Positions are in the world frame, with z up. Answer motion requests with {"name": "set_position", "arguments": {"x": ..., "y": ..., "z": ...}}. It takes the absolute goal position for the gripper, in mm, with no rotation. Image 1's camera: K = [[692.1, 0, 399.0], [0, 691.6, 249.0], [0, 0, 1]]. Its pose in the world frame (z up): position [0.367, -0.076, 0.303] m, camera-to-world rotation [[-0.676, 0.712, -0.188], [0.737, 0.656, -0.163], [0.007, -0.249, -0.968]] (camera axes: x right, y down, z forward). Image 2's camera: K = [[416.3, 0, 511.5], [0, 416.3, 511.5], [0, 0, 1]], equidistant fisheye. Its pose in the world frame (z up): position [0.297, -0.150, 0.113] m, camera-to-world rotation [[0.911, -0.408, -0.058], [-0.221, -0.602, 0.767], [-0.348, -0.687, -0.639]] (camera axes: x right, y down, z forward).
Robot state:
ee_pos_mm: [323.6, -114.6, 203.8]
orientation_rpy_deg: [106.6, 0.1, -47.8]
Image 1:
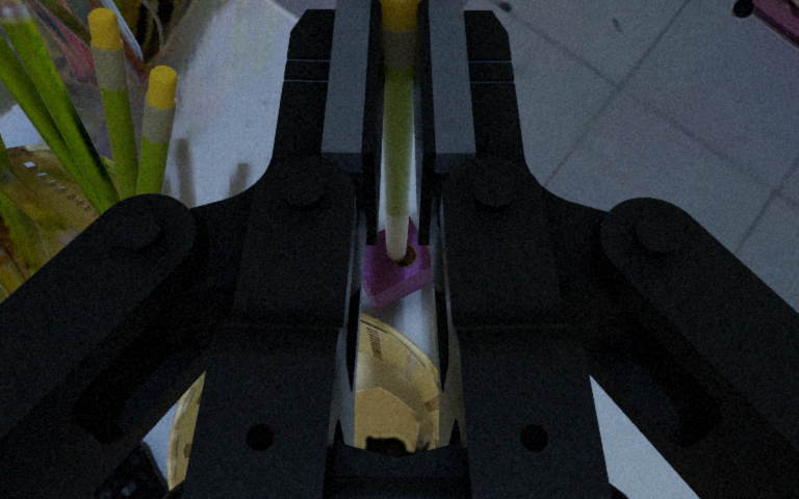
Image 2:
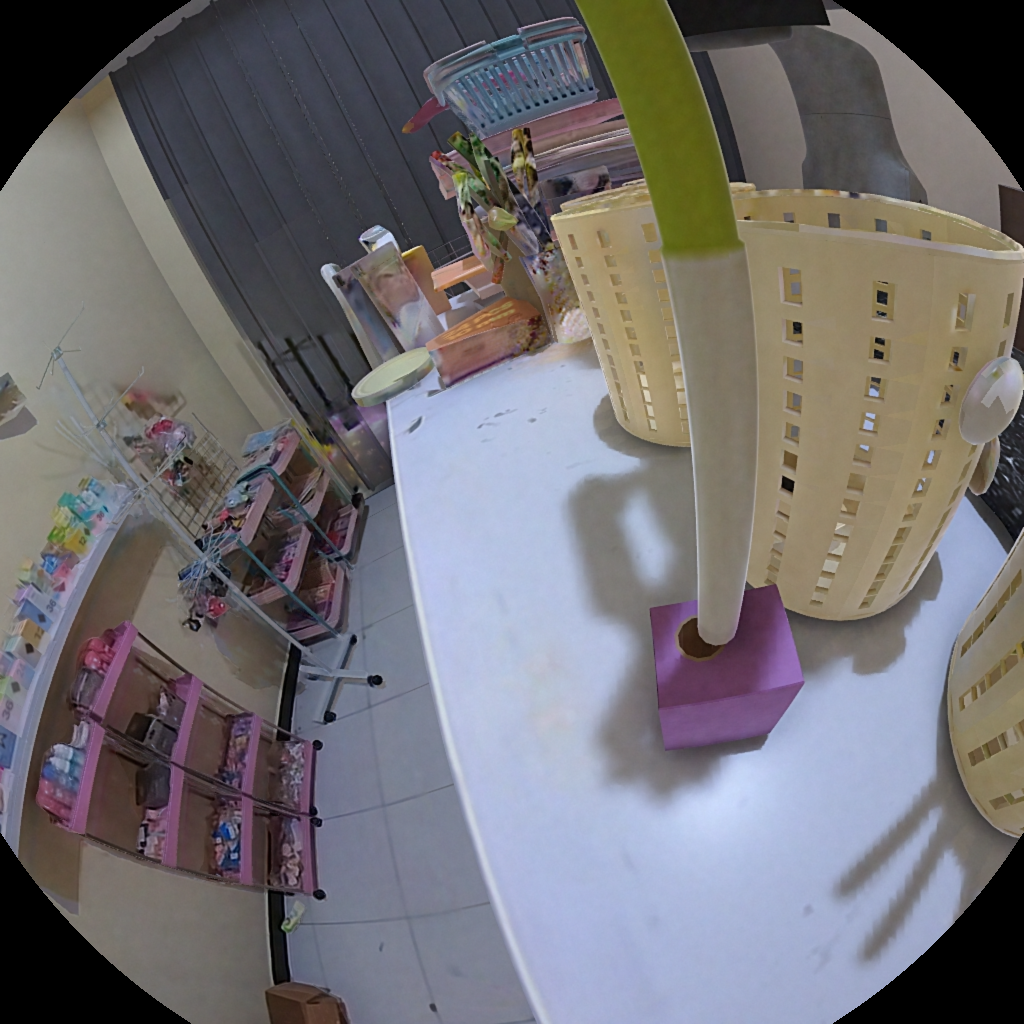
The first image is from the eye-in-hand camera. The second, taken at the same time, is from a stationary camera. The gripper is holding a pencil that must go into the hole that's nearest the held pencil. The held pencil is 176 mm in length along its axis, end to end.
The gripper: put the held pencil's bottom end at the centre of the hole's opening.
{"name": "set_position", "arguments": {"x": 321.6, "y": -112.0, "z": 199.2}}
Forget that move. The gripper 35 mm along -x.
{"name": "set_position", "arguments": {"x": 288.6, "y": -114.6, "z": 203.8}}
